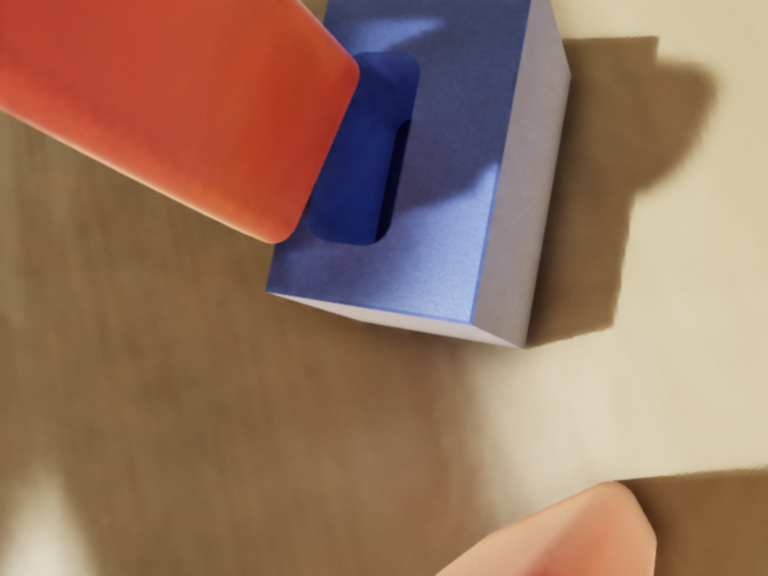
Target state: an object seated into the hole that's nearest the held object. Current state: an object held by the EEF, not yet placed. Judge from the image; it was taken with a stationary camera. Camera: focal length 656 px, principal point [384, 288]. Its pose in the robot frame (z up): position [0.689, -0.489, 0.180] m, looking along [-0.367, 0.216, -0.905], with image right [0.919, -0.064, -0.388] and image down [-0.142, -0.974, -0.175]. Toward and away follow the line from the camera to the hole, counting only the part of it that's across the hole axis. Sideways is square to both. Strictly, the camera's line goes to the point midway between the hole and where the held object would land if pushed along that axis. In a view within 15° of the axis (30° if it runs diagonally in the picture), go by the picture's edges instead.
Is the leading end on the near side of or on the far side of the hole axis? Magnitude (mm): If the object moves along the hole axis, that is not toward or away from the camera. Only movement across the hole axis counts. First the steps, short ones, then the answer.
Leading end at [293, 145], hole at [363, 146]
Gap along the axis ≈ 11.7 mm
Pushed straight in, it lands at [319, 163]
Its miss has a component of 23.7 px to the far side
Scale that way ≈ 3.68 px/mm
Offset = 23.7 / 3.68 = 6.4 mm
Answer: 6.4 mm to the far side

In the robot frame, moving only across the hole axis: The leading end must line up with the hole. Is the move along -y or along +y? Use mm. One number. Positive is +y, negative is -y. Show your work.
Move toward the bottom of the picture ≈ -9.3 mm, along [-0.72, -0.69, 0.00]
Move to the far side ≈ -6.4 mm, along [-0.69, 0.72, 0.00]
y: -9.3 × -0.69 + -6.4 × 0.72 = 1.8 mm
Answer: +1.8

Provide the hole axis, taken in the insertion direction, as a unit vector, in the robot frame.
[0.00, 0.00, -1.00]

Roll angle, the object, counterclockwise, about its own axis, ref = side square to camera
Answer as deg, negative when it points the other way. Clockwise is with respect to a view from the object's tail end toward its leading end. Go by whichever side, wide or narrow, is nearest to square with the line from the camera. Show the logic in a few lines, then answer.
Across its leading end, its midline runs from [253, 237] to [333, 53]
Square to the camera, that would run from [236, 226] to [353, 61]
So it's rolled about 15° counterclockwise
Answer: +15

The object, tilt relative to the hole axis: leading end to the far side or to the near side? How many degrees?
1° to the near side

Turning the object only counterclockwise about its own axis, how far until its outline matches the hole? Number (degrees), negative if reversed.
+13

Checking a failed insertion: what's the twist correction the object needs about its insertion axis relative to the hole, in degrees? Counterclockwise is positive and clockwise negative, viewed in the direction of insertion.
13°

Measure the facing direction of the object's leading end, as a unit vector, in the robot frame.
[0.00, -0.01, -1.00]

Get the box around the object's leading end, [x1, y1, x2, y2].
[222, 45, 369, 251]

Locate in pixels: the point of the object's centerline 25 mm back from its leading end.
[222, 91]

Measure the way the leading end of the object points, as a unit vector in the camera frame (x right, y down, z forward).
[0.39, 0.19, 0.90]

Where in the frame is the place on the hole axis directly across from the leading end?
[340, 125]
